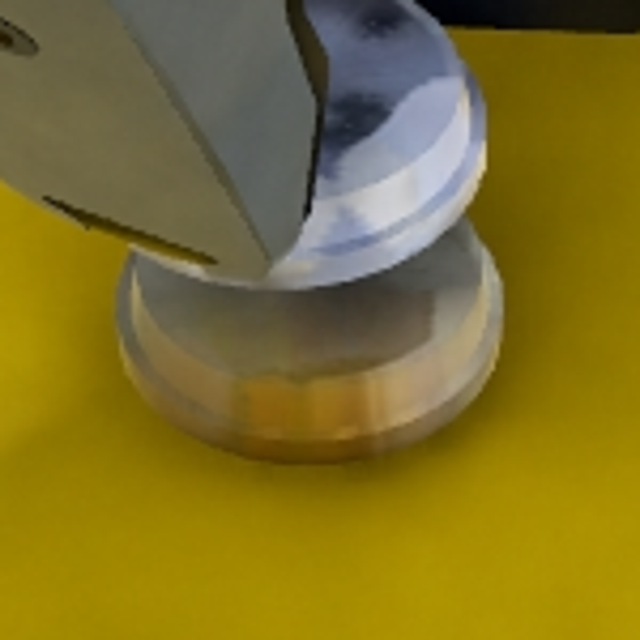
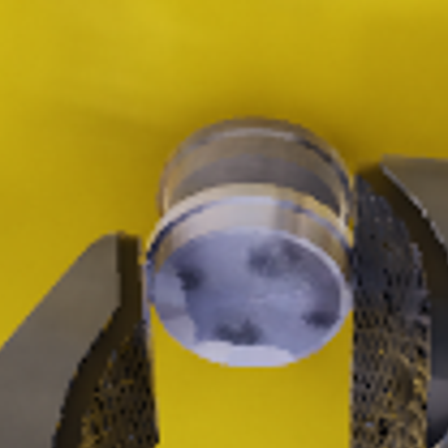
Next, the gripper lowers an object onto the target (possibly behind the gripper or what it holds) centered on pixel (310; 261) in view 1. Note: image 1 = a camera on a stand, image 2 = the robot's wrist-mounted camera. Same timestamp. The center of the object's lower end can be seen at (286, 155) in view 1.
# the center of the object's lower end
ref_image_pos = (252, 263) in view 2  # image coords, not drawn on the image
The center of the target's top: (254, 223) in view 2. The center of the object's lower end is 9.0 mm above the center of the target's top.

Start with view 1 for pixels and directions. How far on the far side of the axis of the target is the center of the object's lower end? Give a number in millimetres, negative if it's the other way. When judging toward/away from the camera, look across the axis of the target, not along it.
1

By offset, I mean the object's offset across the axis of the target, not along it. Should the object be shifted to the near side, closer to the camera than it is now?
Yes

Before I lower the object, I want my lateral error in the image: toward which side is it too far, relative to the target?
The left.
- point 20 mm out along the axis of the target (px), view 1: (308, 34)
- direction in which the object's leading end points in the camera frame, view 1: [-0.09, 0.70, 0.71]
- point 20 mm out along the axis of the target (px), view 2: (251, 340)
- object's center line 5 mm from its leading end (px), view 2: (251, 291)
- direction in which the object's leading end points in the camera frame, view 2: [0.04, -0.58, 0.82]
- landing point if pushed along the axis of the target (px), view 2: (253, 214)
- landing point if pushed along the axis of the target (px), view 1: (288, 253)

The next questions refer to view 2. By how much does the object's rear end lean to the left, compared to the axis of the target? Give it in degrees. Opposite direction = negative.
1

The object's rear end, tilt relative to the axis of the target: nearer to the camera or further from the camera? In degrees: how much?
nearer, 2°

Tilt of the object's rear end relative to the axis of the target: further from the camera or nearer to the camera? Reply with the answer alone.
nearer
